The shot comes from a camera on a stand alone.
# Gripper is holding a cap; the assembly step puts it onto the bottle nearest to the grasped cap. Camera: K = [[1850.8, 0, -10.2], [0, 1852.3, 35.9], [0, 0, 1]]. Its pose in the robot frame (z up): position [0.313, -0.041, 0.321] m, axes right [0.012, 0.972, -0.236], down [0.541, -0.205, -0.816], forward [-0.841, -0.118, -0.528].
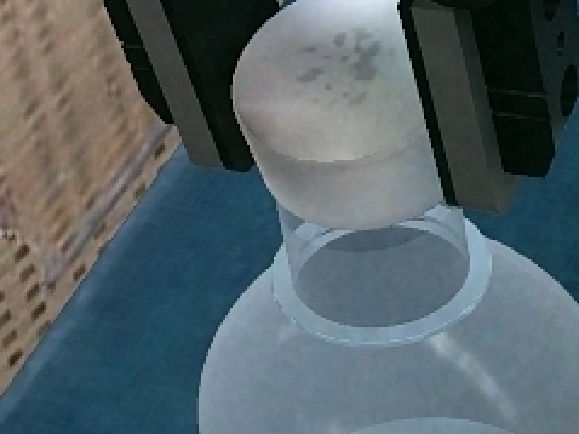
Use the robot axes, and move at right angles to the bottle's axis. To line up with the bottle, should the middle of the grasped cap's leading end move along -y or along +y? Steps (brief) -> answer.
Move right ≈ -1.5 mm, along [0.08, 1.00, 0.00]
Move to the far side ≈ 4.7 mm, along [-1.00, 0.08, 0.00]
y: -1.5 × 1.0 + 4.7 × 0.08 = -1.1 mm
Answer: -y
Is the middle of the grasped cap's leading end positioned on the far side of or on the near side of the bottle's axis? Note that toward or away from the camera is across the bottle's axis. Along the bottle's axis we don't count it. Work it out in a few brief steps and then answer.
Leading end at x=369, y=138, bottle at x=379, y=265
Gap along the axis ≈ 26.4 mm
Pushed straight on, it lands at x=393, y=286
Its miss has a component of 22.3 px to the near side
Scale that way ≈ 4.75 px/mm
Offset = 22.3 / 4.75 = 4.7 mm
Answer: Near side
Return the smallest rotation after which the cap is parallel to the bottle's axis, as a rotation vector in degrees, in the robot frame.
[-8, -13, 0]
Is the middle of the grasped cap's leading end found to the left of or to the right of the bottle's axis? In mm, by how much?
1.5 mm right
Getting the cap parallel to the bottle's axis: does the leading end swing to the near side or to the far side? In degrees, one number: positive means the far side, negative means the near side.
-13
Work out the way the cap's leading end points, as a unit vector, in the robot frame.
[-0.22, 0.14, -0.97]
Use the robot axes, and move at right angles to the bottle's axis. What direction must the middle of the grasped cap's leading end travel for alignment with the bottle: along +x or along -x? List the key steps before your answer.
Move right ≈ -1.5 mm, along [0.08, 1.00, 0.00]
Move to the far side ≈ 4.7 mm, along [-1.00, 0.08, 0.00]
x: -1.5 × 0.08 + 4.7 × -1.0 = -4.8 mm
Answer: -x
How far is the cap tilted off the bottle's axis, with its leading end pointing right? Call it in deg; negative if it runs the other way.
7
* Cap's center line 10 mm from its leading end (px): x=352, y=91
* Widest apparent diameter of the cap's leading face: 228 px
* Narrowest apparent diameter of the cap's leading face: 174 px
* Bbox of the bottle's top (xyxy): [270, 196, 490, 341]
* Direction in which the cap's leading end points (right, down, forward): [0.36, 0.64, 0.68]
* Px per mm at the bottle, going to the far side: 4.7
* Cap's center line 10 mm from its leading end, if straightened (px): x=359, y=77
